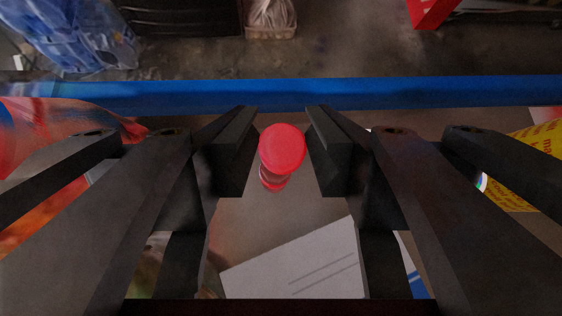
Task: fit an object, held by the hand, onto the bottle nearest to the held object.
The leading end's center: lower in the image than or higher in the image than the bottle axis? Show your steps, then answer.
Leading end at (282, 153), bottle at (276, 164)
Gap along the axis ≈ 17.8 mm
Pushed straight on, it lands at (280, 159)
Its miss has a component of 4.8 px toward the top of the picture
Scale that way ≈ 1.31 px/mm
Offset = 4.8 / 1.31 = 3.7 mm
Answer: Higher

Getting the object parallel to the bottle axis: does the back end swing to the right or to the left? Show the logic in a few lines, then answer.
Leading end at (282, 153)
20 mm back along its center line: (282, 143)
If it were straight, that would be at (284, 143)
The difference has a component of 2.3 px to the left
At about 1.76 px/mm, that's 2.3 / 1.76 = 1.3 mm
Its back end leans asin(1.3 / 20) = 4° that way, so its leading end points to the right
Answer: Right
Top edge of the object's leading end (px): (282, 132)
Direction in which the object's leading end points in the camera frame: [0.01, 0.25, 0.97]
